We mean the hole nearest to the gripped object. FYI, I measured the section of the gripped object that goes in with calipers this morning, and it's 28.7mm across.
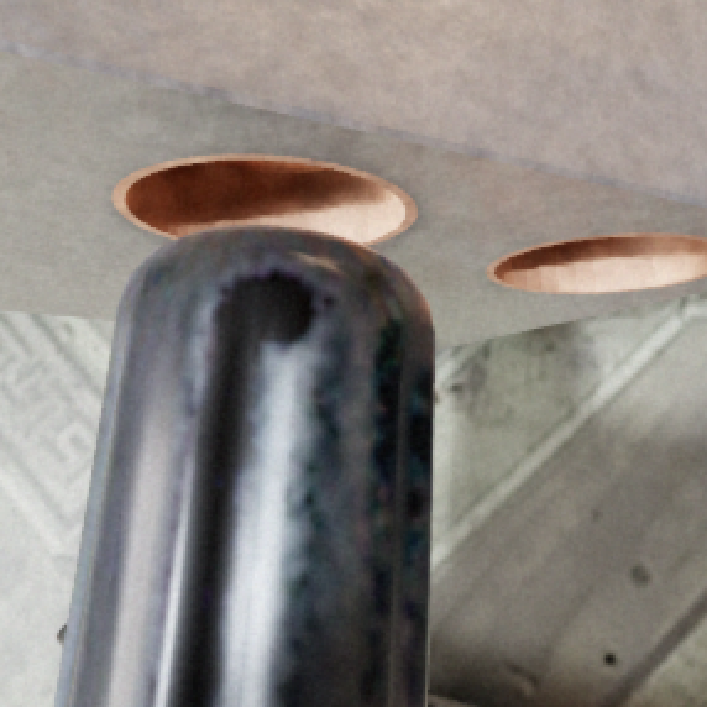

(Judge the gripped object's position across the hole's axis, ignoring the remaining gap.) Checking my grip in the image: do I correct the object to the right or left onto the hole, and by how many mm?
Left, 2.0 mm
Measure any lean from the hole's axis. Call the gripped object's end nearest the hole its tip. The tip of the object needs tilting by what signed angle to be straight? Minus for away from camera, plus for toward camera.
+2°
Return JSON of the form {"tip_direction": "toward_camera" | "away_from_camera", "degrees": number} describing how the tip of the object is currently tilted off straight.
{"tip_direction": "away_from_camera", "degrees": 2}
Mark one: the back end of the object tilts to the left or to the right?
left
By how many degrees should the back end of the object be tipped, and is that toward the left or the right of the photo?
4°, toward the right.
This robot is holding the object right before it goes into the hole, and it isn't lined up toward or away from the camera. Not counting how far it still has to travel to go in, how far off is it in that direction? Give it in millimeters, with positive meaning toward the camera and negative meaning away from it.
+8.8 mm
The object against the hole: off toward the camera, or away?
toward the camera
